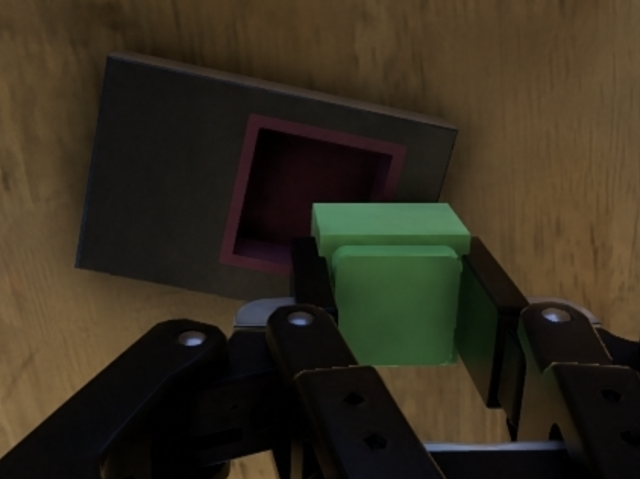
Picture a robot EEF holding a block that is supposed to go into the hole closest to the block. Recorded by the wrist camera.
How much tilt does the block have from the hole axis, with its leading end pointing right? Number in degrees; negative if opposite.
-0.2
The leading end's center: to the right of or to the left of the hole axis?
right
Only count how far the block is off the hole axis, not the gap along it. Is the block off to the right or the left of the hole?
It's off to the right.
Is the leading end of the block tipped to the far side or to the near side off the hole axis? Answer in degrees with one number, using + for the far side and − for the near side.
-4.3
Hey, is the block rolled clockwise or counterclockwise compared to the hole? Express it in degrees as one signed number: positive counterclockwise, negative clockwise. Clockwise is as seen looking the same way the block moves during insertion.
11.4
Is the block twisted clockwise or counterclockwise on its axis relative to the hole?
counterclockwise
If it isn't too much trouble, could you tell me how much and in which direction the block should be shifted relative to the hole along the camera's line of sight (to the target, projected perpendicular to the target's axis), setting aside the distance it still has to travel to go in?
17.3 mm toward the camera
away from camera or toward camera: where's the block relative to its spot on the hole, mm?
away from camera, 17.3 mm
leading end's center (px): x=376, y=264
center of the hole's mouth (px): x=311, y=205
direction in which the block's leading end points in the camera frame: [-0.03, -0.33, 0.94]
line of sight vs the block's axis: 26.2°
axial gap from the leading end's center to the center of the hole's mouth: 0.0056 m
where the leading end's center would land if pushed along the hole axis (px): x=372, y=256
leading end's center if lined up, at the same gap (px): x=312, y=212
